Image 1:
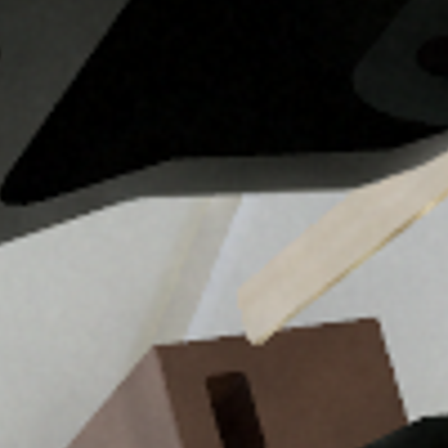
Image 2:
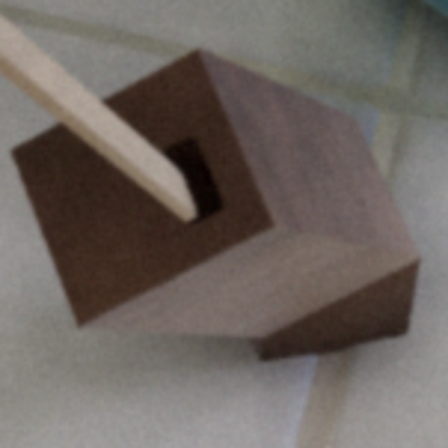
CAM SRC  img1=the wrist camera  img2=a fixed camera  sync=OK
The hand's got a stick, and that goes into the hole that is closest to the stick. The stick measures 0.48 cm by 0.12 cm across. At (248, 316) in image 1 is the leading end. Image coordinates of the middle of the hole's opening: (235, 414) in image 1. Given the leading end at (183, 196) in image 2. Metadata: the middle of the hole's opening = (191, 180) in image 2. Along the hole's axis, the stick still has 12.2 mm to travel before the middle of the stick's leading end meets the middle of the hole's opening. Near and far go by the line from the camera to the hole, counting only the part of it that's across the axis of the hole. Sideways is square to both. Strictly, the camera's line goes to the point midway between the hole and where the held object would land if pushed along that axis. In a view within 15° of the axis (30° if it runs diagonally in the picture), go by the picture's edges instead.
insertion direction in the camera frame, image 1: [-0.42, 0.46, 0.78]
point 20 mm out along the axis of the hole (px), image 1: (324, 317)
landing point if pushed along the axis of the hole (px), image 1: (196, 375)

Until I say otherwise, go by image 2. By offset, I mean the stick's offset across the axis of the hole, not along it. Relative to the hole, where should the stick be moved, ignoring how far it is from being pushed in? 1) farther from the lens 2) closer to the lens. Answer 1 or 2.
1
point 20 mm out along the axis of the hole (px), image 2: (105, 158)
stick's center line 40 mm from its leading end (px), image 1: (415, 179)
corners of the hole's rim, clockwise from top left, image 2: (158, 152), (194, 133), (225, 208), (189, 227)
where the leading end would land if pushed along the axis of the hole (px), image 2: (231, 207)

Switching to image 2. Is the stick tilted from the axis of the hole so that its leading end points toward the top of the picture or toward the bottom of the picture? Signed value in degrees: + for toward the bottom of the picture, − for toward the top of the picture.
10

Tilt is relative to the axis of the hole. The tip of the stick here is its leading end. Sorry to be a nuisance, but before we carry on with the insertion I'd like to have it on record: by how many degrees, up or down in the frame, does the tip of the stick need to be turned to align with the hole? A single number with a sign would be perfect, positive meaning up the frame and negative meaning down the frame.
+10°
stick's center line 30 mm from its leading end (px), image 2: (46, 82)

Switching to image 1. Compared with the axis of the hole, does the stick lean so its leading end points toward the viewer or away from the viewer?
away

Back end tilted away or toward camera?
toward
